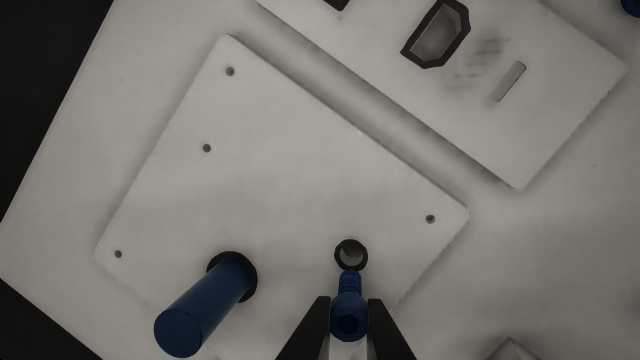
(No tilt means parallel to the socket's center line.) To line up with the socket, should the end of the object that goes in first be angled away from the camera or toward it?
away

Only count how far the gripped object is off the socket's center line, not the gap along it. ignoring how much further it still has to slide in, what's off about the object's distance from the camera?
it's too far

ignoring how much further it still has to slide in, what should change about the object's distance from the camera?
make it closer

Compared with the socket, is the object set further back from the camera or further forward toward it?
Further back

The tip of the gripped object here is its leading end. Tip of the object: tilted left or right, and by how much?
Left by 5°
